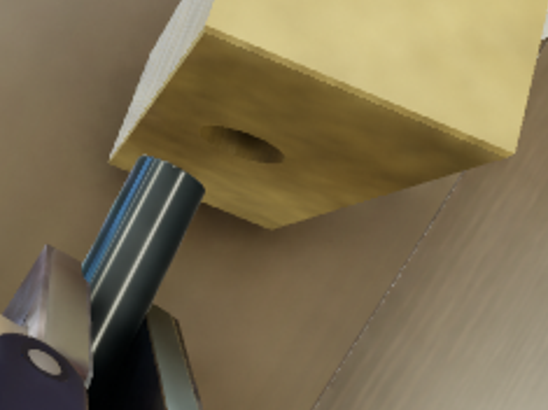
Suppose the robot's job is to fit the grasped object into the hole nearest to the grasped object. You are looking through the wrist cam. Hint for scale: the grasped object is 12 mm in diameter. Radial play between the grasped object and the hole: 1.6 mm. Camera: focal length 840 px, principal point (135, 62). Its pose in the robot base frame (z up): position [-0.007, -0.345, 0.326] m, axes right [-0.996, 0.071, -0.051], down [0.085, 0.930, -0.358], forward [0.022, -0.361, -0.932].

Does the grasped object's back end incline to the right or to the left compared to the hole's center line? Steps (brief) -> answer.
Leading end at (171, 174)
20 mm back along its center line: (114, 289)
If it were straight, that would be at (127, 295)
The difference has a component of 14.1 px to the left
At about 6.62 px/mm, that's 14.1 / 6.62 = 2.1 mm
Its back end leans asin(2.1 / 20) = 6° that way, so its leading end points to the right
=> left

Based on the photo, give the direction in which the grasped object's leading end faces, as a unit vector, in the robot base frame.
[-0.51, -0.86, -0.04]

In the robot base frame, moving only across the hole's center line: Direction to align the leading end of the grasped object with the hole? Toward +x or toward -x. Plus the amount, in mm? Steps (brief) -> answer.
Move to the right ≈ 9.1 mm, along [-0.91, 0.42, -0.06]
Move further from the camera ≈ 5.4 mm, along [0.05, -0.02, -1.00]
x: 9.1 × -0.91 + 5.4 × 0.05 = -8.0 mm
=> -x, 8.0 mm

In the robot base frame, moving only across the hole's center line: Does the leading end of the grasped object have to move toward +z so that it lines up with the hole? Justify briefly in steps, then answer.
Move to the right ≈ 9.1 mm, along [-0.91, 0.42, -0.06]
Move further from the camera ≈ 5.4 mm, along [0.05, -0.02, -1.00]
z: 9.1 × -0.06 + 5.4 × -1.0 = -5.9 mm
=> no

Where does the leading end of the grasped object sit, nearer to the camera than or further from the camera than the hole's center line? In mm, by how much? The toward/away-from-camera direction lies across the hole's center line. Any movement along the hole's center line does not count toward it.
nearer, 5.4 mm

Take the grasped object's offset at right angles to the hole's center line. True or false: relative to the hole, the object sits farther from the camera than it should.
False

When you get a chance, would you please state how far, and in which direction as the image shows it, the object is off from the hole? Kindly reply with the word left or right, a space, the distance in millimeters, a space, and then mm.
left 9.1 mm

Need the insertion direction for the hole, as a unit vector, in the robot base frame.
[-0.42, -0.91, 0.00]

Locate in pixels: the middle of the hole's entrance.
(241, 145)

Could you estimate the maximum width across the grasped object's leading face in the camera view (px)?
76 px

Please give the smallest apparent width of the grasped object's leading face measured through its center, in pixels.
19 px

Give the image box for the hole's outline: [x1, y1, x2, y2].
[198, 125, 285, 163]

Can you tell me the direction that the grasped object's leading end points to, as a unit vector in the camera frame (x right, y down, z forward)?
[0.45, -0.83, 0.34]

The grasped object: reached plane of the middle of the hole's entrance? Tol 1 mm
no

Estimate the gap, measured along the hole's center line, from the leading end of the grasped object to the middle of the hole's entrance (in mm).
10.0 mm

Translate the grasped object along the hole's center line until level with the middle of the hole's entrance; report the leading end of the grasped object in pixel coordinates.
(192, 117)

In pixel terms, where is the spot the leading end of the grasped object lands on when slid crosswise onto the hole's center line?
(222, 200)

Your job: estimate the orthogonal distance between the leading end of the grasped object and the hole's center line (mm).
10.6 mm
